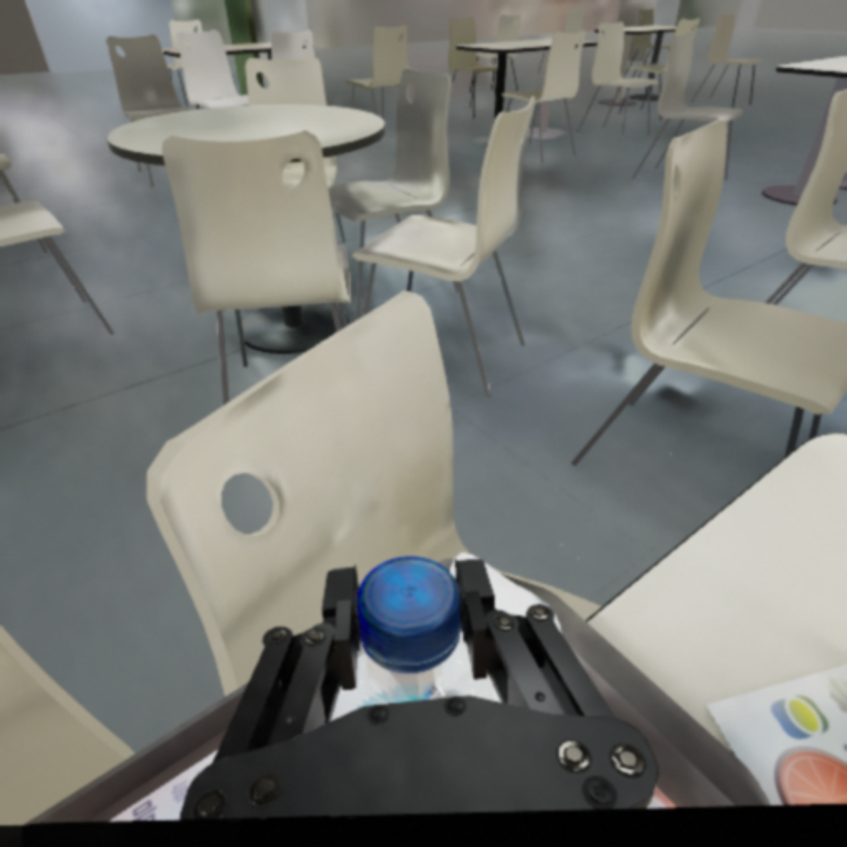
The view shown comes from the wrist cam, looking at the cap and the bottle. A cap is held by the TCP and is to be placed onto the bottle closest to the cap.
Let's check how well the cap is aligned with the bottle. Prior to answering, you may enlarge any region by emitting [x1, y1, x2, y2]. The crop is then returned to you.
[340, 540, 540, 740]
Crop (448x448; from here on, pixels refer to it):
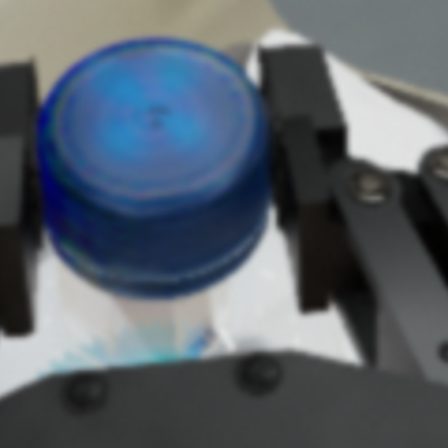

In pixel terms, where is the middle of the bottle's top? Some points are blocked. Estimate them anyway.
(143, 227)

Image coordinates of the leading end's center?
(157, 201)

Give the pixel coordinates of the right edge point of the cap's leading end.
(270, 194)

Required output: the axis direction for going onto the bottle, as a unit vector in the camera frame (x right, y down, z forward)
[0.01, 0.79, 0.62]

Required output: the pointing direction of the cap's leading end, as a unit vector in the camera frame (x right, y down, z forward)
[0.02, 0.86, 0.52]

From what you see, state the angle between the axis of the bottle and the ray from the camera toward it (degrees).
31 degrees

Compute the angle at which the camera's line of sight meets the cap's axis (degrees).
39 degrees

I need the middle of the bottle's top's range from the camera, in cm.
19.5 cm

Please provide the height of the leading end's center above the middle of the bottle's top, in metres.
0.009 m

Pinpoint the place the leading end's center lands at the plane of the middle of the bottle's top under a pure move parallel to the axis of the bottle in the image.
(158, 238)

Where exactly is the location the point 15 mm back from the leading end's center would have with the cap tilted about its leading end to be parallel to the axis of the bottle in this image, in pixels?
(154, 138)

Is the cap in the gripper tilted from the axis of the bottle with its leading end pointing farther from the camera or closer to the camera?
Closer

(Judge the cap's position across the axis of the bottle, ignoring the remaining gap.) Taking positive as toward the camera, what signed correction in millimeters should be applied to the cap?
-2 mm

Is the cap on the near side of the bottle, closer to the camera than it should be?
Yes

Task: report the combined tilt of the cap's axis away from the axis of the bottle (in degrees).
7 degrees
